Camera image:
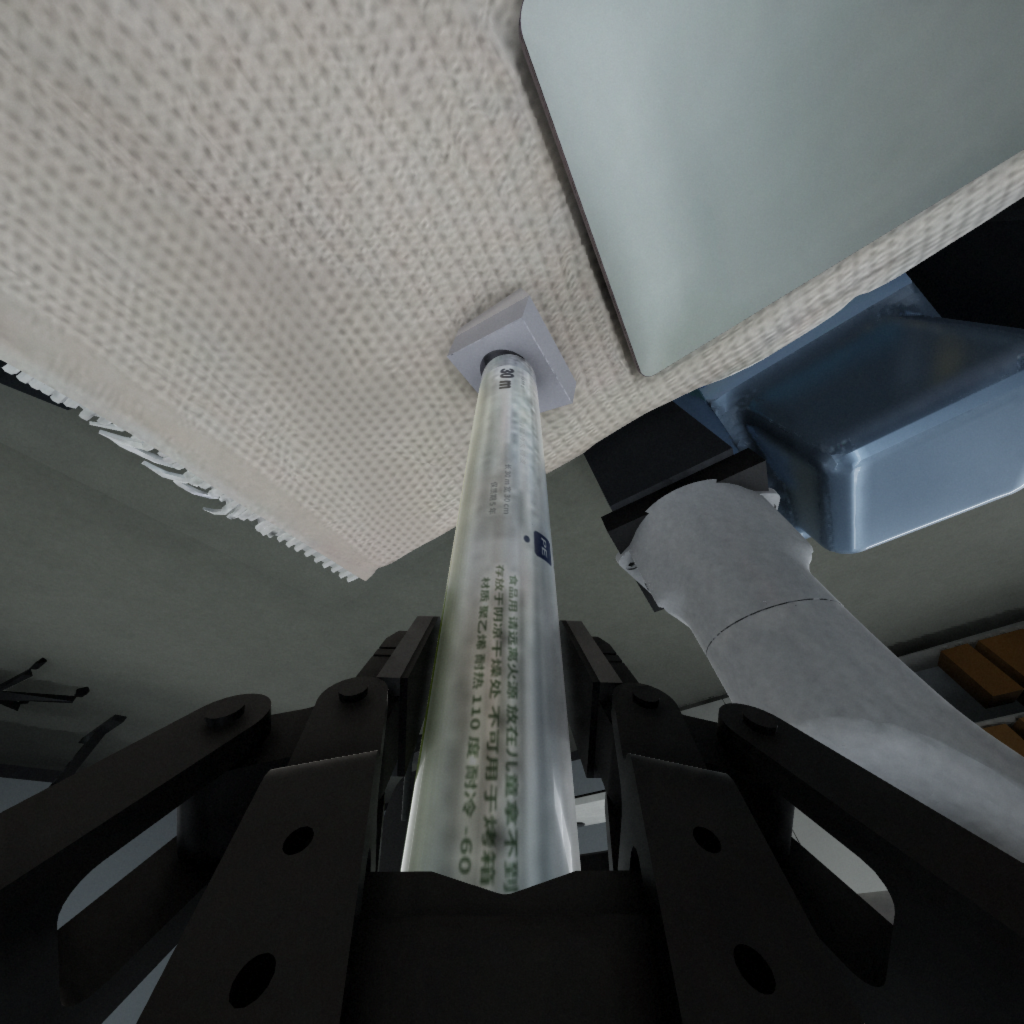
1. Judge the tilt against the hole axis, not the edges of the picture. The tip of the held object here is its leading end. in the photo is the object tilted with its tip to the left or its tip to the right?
left
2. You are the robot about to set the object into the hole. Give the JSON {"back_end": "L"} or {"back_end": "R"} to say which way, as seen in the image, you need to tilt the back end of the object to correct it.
{"back_end": "L"}
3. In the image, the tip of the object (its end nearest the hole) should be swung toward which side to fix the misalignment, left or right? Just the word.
right
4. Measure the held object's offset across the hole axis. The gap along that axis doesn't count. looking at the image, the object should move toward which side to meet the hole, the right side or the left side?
the left side
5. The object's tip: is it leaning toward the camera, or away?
away
